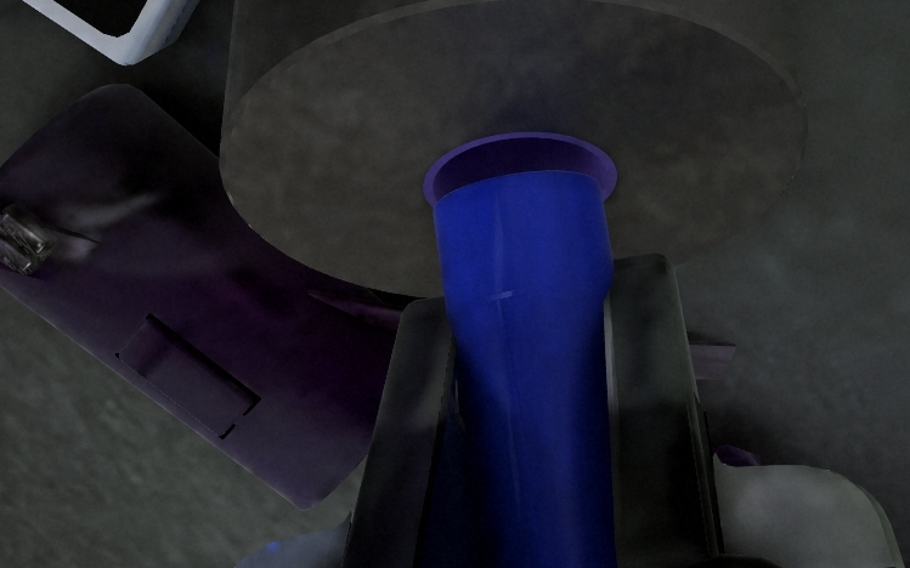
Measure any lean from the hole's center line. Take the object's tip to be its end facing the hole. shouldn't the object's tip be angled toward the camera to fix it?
no
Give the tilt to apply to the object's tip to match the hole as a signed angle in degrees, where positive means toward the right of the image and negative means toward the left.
+4°
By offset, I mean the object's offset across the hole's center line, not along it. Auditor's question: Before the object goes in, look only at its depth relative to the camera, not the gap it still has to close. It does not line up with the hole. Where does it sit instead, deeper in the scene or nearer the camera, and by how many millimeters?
Nearer the camera, 8.8 mm
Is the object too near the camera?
Yes
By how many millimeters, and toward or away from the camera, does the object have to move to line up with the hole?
8.8 mm away from the camera.
